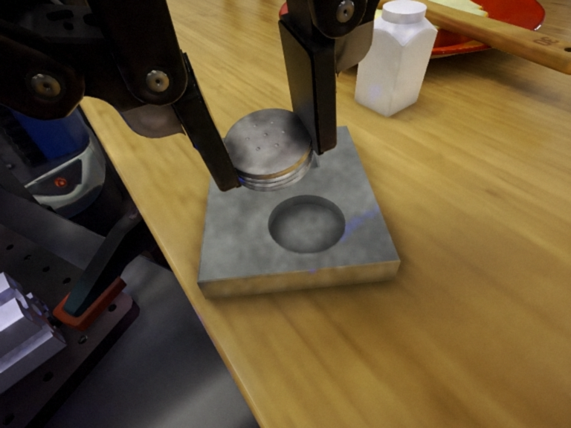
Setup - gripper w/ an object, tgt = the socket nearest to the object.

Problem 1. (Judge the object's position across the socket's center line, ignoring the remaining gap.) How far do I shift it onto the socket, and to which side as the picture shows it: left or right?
13 mm to the right
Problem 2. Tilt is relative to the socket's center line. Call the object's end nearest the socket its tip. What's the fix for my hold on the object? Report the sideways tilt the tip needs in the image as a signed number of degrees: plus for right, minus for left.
-4.8°
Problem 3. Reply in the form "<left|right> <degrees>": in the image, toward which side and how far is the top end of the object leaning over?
left 4.8
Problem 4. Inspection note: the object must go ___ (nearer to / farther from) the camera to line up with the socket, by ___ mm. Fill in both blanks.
Farther from, 5 mm
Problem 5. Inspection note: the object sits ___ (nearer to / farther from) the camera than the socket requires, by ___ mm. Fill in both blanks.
Nearer to, 5 mm
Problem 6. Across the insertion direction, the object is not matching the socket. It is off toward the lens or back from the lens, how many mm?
Toward the lens, 5 mm.
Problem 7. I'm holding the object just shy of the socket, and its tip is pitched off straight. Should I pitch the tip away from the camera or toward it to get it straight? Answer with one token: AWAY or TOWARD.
TOWARD
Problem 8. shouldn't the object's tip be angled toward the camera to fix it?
yes
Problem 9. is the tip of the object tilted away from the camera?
yes
